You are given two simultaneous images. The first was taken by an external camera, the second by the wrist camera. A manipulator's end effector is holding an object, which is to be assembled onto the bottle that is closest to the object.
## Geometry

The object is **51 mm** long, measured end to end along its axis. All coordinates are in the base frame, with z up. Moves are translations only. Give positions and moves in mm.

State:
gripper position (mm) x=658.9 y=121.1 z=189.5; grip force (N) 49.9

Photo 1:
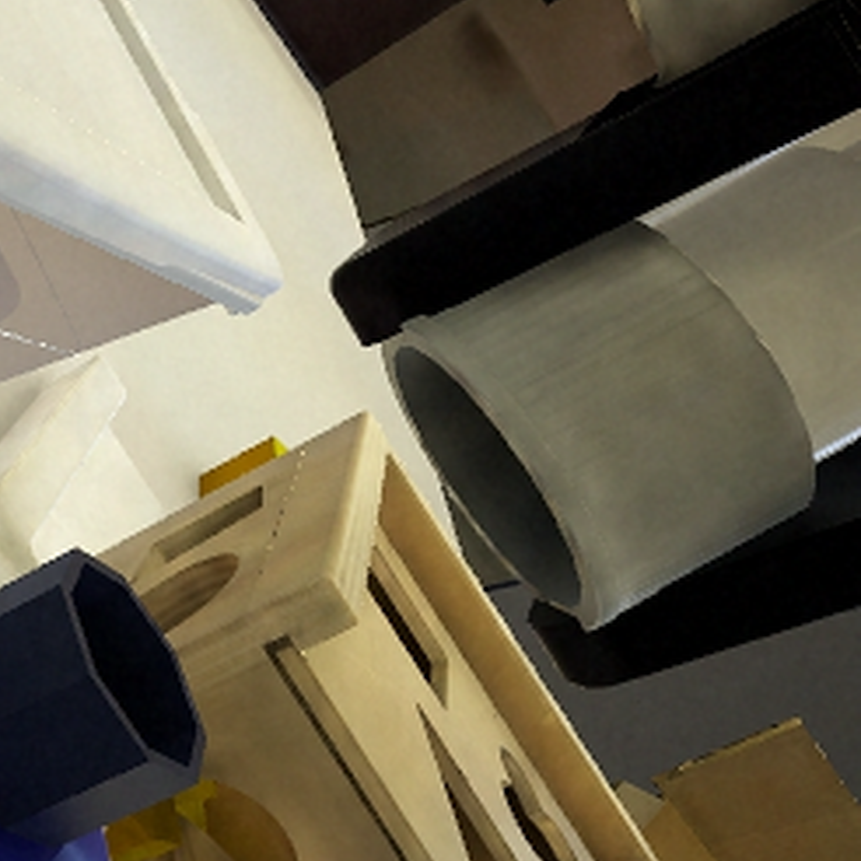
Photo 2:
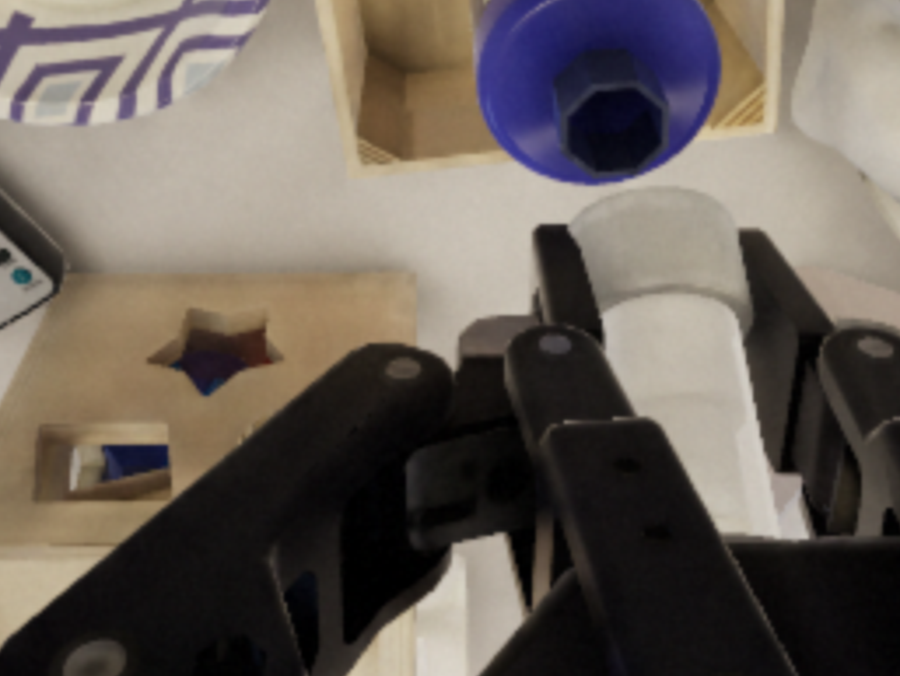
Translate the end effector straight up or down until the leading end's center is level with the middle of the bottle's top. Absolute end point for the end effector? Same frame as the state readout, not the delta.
x=658.9 y=121.1 z=158.4
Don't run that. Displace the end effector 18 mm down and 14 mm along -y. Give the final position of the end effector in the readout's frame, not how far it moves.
x=658.9 y=107.1 z=171.5
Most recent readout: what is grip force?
49.9 N
